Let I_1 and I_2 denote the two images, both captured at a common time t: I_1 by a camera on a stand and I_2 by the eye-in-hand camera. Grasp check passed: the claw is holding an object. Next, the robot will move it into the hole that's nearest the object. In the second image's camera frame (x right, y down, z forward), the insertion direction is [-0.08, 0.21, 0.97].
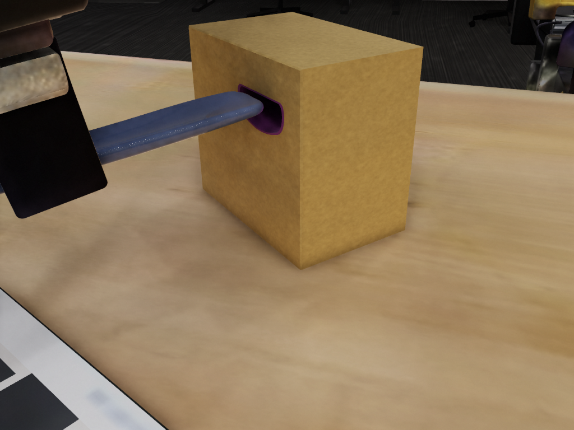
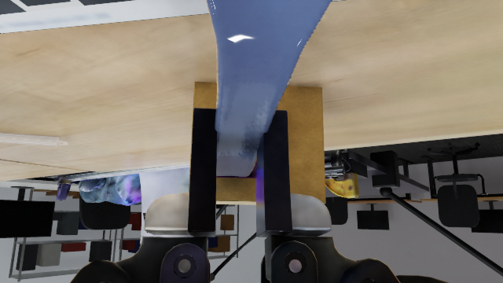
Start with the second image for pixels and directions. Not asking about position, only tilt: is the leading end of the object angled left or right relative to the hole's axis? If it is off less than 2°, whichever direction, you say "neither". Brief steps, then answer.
Leading end at (230, 173)
50 mm back along its center line: (237, 143)
If it were straight, that would be at (234, 156)
The difference has a component of 2.2 px right
At about 2.83 px/mm, that's 2.2 / 2.83 = 0.8 mm
Its back end leans asin(0.8 / 50) = 1° that way, so its leading end points left
So: neither

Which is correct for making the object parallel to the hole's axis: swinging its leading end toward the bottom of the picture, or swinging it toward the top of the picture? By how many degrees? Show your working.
Leading end at (230, 173)
50 mm back along its center line: (237, 143)
If it were straight, that would be at (234, 156)
The difference has a component of 13.3 px toward the top of the picture
At about 2.78 px/mm, that's 13.3 / 2.78 = 4.8 mm
Its back end leans asin(4.8 / 50) = 6° that way, so its leading end points toward the bottom of the picture
So: 6° up

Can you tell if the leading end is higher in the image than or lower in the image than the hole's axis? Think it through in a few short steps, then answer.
Leading end at (230, 173), hole at (233, 166)
Gap along the axis ≈ 1.6 mm
Pushed straight in, it lands at (230, 174)
Its miss has a component of 8.0 px toward the bottom of the picture
Scale that way ≈ 2.0 px/mm
Offset = 8.0 / 2.0 = 4.0 mm
So: lower
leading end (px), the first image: (256, 101)
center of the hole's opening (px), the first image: (259, 112)
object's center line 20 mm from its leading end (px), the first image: (193, 120)
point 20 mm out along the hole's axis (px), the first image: (198, 125)
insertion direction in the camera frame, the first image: [0.84, -0.27, 0.47]
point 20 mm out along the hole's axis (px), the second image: (234, 159)
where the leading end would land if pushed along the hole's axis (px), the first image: (261, 100)

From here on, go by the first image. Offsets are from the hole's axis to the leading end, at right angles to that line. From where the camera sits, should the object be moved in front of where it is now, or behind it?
behind

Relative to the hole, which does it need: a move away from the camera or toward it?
away
